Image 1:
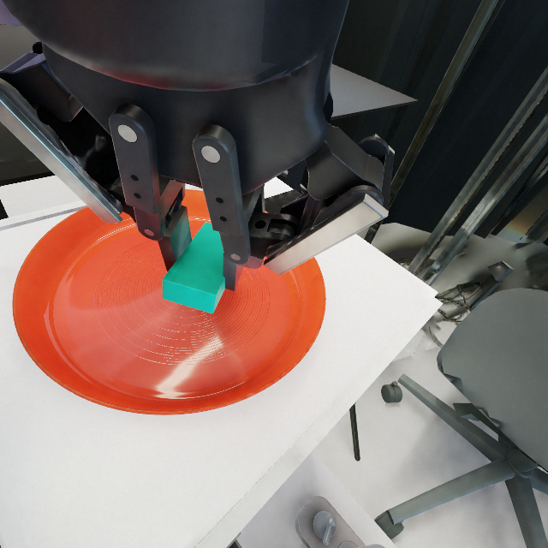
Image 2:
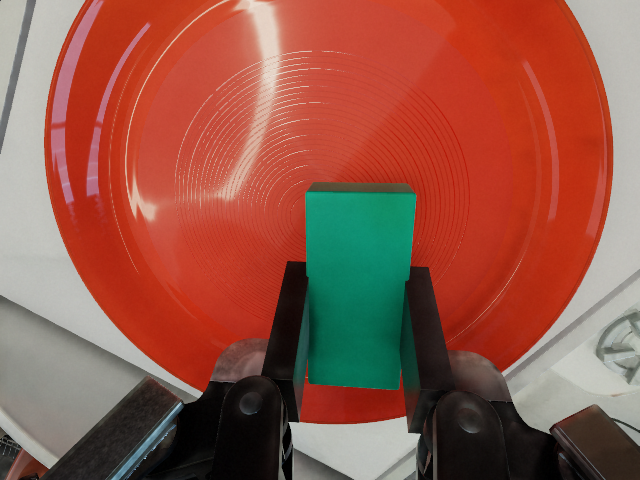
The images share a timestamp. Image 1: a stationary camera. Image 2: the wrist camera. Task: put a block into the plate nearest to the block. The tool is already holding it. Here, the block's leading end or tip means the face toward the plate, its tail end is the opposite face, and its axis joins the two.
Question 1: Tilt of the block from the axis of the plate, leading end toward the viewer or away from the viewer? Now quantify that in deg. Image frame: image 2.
away, 5°
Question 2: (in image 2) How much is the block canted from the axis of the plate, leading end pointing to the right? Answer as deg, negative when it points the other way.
1
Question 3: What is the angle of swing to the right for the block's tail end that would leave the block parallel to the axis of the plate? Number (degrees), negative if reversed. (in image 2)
1
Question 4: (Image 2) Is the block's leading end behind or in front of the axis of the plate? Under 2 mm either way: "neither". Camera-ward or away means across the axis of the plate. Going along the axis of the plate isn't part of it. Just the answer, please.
behind
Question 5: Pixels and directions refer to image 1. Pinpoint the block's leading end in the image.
(207, 272)
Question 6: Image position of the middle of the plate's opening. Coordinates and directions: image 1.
(187, 270)
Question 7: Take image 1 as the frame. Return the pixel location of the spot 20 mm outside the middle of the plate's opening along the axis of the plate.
(188, 246)
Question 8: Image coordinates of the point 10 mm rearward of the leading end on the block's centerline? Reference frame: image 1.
(209, 259)
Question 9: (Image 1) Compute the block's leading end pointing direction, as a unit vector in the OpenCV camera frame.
[-0.21, 0.75, 0.63]
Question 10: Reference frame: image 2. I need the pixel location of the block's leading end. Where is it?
(356, 277)
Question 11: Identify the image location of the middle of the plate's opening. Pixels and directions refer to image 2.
(310, 235)
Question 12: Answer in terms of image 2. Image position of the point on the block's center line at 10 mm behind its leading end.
(356, 292)
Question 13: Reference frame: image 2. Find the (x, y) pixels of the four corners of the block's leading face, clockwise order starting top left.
(311, 181), (409, 182), (394, 360), (313, 355)
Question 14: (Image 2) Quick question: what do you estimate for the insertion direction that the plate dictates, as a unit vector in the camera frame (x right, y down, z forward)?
[0.08, -0.40, 0.91]
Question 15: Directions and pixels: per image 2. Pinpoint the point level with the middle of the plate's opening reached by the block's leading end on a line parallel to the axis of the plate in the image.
(356, 259)
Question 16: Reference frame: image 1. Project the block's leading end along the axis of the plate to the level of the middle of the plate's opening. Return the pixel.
(206, 286)
